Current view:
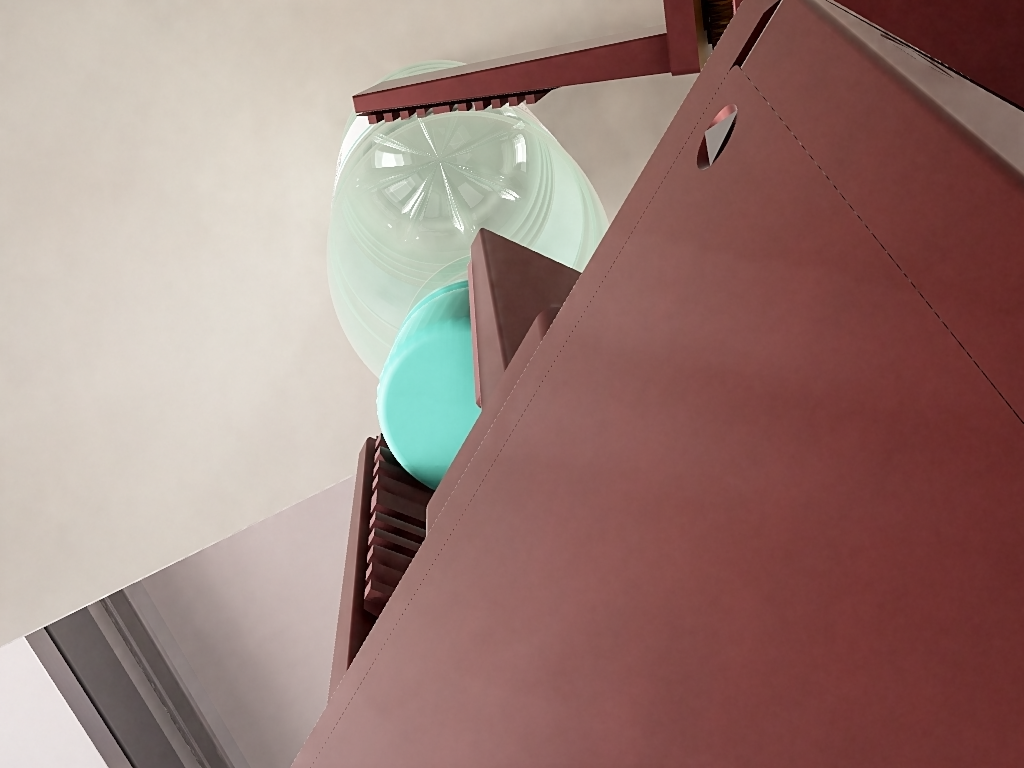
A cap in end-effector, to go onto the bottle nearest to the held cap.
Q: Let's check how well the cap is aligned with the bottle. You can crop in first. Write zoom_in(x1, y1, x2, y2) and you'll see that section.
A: zoom_in(340, 110, 680, 450)
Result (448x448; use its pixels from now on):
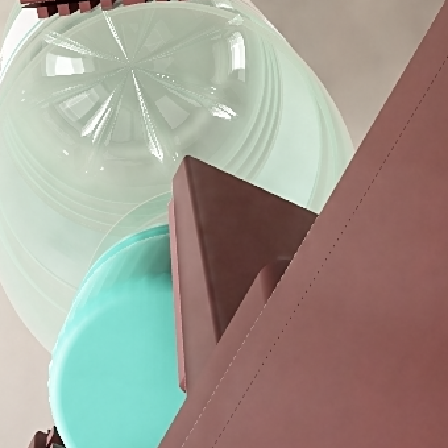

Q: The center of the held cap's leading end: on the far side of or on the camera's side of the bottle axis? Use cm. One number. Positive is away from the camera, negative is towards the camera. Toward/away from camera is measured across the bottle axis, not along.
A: -0.14

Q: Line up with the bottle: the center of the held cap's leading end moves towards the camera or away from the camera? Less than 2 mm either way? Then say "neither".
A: neither

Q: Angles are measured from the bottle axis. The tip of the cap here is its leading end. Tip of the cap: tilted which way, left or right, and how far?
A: 14° to the right

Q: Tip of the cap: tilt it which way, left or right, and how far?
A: 14° to the left

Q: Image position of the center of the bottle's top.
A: x=205, y=309

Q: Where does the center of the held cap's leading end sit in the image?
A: x=199, y=342

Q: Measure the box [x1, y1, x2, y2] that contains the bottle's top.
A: [81, 188, 327, 424]

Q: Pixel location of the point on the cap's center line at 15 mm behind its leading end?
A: x=182, y=395

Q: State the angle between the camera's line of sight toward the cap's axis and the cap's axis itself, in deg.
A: 26°

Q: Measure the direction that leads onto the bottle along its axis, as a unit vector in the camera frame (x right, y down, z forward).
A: [-0.11, -0.34, 0.94]

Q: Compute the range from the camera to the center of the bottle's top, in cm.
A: 21.7 cm

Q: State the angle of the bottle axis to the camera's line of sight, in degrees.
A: 19°

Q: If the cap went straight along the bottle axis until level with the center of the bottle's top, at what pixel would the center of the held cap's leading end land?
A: x=189, y=303
